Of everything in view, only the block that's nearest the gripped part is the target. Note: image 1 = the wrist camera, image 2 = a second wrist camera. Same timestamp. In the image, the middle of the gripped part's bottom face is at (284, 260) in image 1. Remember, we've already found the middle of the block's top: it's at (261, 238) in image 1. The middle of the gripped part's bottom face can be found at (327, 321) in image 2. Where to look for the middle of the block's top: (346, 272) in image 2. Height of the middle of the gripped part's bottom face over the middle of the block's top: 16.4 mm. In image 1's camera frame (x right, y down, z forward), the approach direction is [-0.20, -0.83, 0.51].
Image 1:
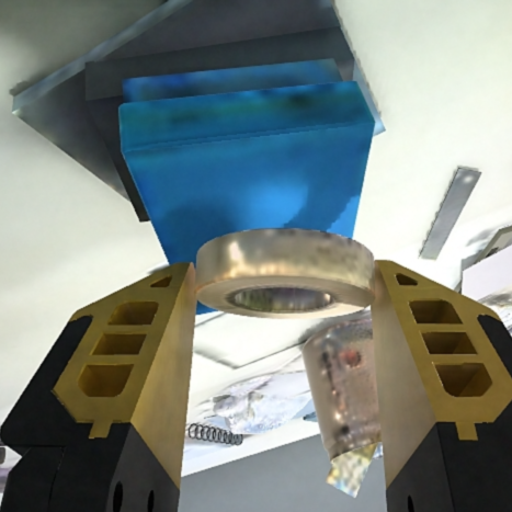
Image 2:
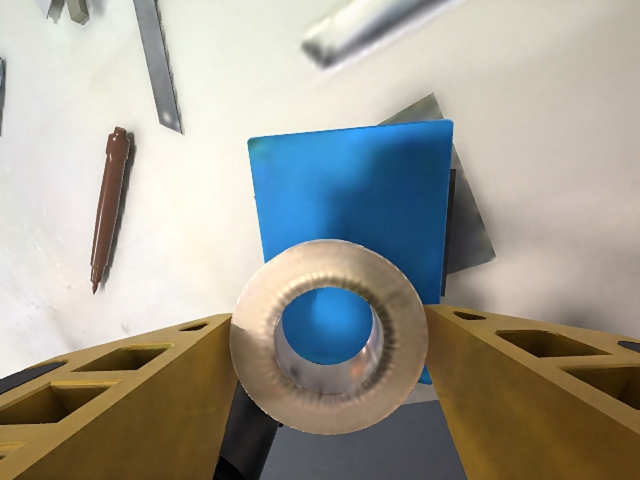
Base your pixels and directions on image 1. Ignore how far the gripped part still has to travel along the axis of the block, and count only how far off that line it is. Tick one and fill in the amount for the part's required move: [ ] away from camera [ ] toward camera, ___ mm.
Away from camera, 9.5 mm

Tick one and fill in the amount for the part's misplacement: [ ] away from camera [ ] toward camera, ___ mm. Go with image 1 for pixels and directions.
Toward camera, 9.5 mm

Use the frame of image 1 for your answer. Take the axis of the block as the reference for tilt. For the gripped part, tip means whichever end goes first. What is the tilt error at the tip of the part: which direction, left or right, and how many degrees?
Right, 14°

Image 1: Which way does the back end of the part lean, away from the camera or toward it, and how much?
Away from the camera, 12 degrees.

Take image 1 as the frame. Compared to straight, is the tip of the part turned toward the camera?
Yes
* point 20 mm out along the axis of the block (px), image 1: (273, 288)
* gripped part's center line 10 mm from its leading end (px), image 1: (284, 291)
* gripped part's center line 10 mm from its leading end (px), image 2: (328, 336)
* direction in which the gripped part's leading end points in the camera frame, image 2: [0.00, -0.06, 1.00]
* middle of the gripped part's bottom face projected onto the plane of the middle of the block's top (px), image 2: (335, 295)
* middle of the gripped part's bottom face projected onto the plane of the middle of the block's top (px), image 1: (274, 218)

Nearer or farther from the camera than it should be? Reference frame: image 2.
farther

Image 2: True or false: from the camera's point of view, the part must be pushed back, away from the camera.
False
